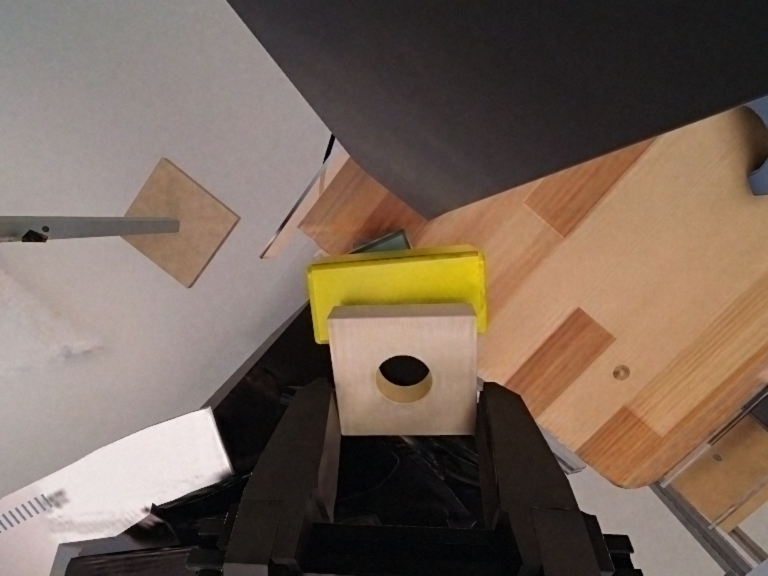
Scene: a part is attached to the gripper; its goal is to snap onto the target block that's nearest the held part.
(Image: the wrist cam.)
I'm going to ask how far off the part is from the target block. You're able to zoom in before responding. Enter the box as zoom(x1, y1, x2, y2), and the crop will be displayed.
zoom(200, 200, 570, 570)
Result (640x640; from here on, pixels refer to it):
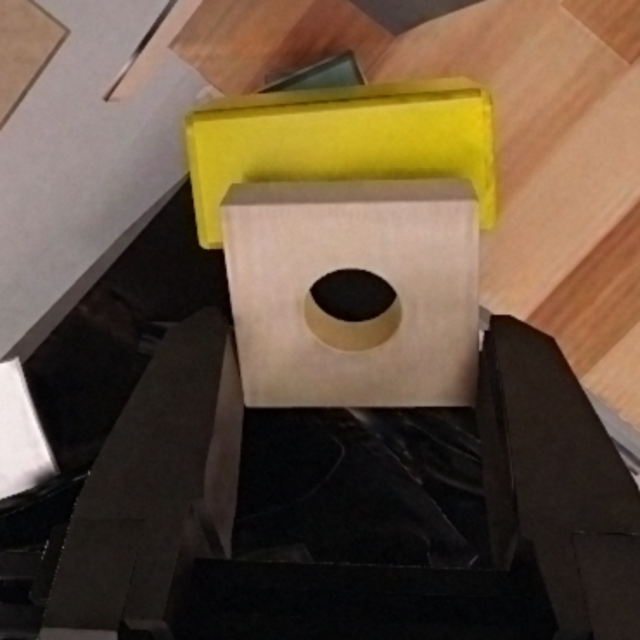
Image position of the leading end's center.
(355, 280)
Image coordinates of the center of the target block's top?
(340, 172)
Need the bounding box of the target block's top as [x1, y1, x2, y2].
[180, 86, 499, 252]
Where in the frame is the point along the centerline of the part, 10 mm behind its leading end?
(353, 309)
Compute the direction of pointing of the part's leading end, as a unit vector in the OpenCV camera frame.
[0.07, -0.34, 0.94]
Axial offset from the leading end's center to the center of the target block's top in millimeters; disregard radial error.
Hard to tell from nearly end-on: about 0 to 14 mm. A side view would help.
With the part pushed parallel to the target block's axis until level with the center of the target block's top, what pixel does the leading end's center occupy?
(355, 269)
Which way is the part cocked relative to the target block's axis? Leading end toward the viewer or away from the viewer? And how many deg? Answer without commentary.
Toward, 9.4°
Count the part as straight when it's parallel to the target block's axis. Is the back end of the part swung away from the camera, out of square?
Yes
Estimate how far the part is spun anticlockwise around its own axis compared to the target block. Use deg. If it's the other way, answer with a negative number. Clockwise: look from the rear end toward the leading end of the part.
-2.1
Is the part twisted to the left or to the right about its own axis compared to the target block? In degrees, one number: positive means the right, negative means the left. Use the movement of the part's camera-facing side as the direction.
2.1
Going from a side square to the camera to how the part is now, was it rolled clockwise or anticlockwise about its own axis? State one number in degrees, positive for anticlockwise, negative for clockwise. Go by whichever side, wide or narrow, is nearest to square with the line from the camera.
5.0
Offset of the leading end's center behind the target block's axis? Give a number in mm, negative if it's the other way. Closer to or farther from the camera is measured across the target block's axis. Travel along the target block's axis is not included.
19.6
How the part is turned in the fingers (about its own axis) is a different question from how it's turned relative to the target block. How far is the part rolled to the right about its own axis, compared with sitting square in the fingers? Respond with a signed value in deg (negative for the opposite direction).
-1.3
